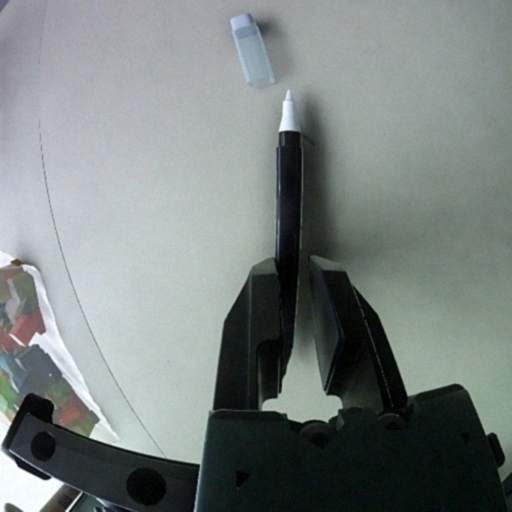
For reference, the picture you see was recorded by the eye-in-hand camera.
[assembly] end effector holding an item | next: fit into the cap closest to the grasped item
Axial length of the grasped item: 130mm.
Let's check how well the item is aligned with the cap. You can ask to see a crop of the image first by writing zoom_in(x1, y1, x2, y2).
zoom_in(220, 40, 330, 150)
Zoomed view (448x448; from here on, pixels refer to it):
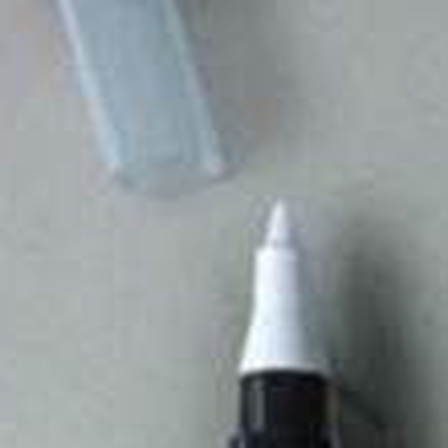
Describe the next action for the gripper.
Swing the item's rear end 14 deg right, pivoting on its leading end. Shift the item 10 mm left and 2 mm away from the camera. Then guide it straight in.
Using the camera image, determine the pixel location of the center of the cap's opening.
[168, 173]
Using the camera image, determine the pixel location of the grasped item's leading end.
[282, 201]
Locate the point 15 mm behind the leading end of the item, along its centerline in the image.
[284, 351]
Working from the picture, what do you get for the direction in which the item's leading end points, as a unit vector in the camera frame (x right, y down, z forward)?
[0.00, -0.96, -0.29]
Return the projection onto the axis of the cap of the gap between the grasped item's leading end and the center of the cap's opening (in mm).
7
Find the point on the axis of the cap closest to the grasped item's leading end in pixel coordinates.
[184, 231]
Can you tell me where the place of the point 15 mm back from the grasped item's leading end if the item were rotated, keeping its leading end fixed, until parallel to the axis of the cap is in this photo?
[323, 348]
